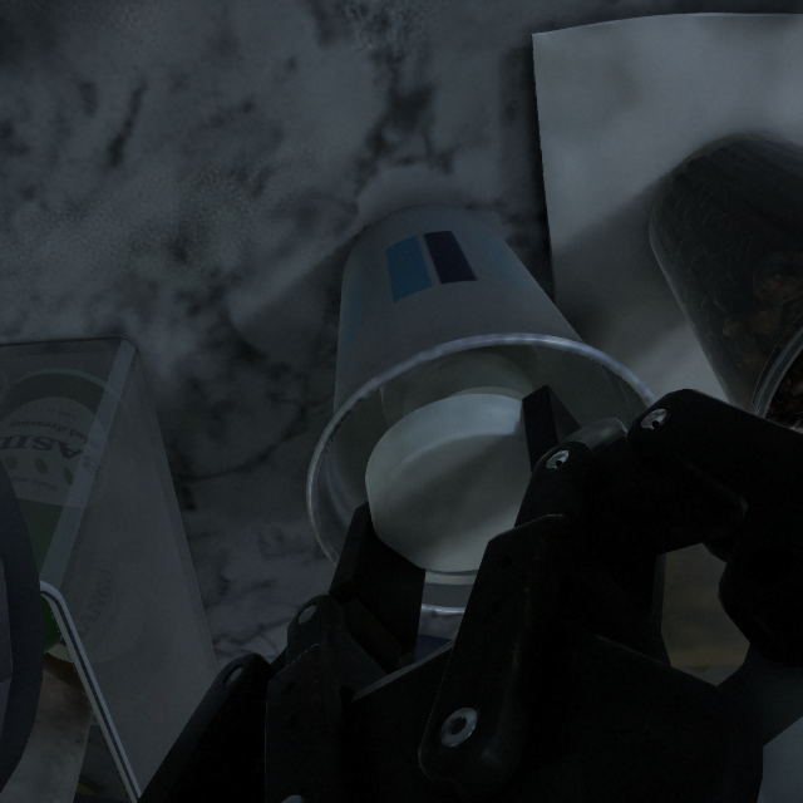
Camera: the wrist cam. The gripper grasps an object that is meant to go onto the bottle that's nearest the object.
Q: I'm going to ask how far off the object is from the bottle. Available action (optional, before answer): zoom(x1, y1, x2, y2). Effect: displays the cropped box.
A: zoom(200, 50, 660, 510)
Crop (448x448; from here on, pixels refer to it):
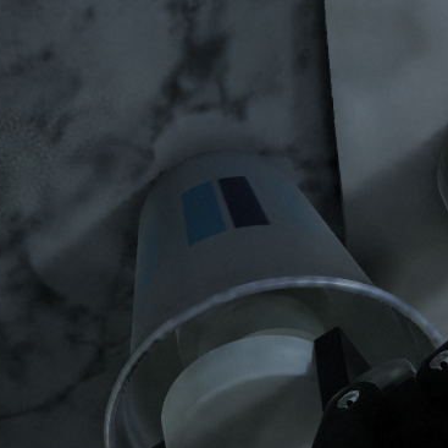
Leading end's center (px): [255, 408]
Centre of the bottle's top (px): [271, 384]
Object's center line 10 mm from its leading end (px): [264, 437]
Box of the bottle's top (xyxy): [204, 328, 338, 435]
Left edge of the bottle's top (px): [205, 402]
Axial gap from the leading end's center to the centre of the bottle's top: 32.2 mm
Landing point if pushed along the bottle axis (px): [236, 332]
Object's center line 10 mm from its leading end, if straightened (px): [262, 435]
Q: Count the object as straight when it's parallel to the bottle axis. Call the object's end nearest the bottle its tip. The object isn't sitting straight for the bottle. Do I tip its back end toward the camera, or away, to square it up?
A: Toward
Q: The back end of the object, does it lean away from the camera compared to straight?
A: Yes
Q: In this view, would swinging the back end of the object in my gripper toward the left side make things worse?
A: No
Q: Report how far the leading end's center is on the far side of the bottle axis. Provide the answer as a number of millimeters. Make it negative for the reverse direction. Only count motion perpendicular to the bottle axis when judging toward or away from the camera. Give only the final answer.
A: -21.9
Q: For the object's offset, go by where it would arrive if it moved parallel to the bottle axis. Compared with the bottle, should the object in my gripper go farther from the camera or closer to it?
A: It should go farther from the camera.
